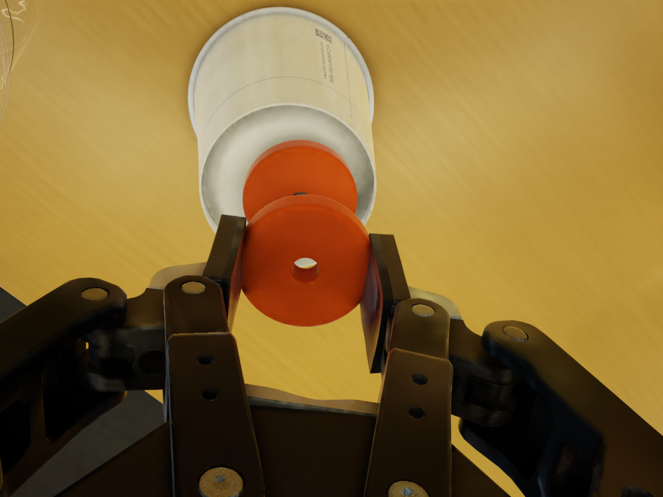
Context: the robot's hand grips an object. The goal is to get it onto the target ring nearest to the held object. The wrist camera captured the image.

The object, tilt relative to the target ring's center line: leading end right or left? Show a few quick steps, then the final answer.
Leading end at (305, 254)
10 mm back along its center line: (305, 271)
If it were straight, that would be at (307, 271)
The difference has a component of 2.2 px left
At about 3.72 px/mm, that's 2.2 / 3.72 = 0.6 mm
Its back end leans asin(0.6 / 10) = 3° that way, so its leading end points right
Answer: Right
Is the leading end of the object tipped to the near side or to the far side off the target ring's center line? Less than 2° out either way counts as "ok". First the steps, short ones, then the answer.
If it were straight, the object would be seen about 28° from end-on
It's seen about 27° from end-on
Its back end leans 28 - 27 = 1° to the near side, so its leading end points to the far side
Answer: ok
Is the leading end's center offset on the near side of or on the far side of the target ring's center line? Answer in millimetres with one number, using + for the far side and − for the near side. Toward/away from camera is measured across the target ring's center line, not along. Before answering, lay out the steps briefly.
Leading end at (305, 254), target ring at (300, 203)
Gap along the axis ≈ 31.7 mm
Pushed straight on, it lands at (300, 208)
Its miss has a component of 5.4 px to the far side
Scale that way ≈ 2.83 px/mm
Offset = 5.4 / 2.83 = 1.9 mm
Answer: +1.9
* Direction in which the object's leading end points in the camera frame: [-0.03, -0.45, 0.89]
